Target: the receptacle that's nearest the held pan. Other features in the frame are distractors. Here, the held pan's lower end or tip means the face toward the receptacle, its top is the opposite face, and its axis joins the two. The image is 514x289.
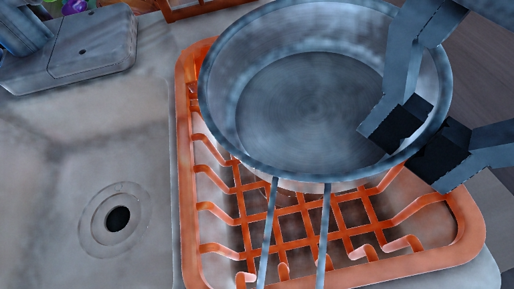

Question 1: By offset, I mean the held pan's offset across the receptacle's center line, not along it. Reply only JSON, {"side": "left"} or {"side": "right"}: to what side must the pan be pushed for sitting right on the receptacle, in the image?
{"side": "left"}
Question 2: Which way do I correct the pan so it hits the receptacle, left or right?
left
